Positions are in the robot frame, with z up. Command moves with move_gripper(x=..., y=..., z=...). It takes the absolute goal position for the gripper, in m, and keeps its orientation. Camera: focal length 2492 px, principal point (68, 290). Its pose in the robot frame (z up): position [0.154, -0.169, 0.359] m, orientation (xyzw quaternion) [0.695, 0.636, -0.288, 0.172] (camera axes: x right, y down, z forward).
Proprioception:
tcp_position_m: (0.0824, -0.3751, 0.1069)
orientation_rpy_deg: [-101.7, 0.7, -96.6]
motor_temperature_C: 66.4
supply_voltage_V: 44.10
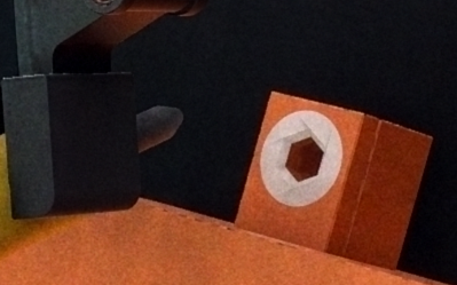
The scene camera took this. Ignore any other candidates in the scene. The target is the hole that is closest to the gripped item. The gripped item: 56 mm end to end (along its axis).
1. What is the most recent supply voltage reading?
44.10 V
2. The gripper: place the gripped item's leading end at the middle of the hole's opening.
move_gripper(x=0.0837, y=-0.3737, z=0.0763)
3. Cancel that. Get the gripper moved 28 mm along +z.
move_gripper(x=0.0824, y=-0.3751, z=0.1349)
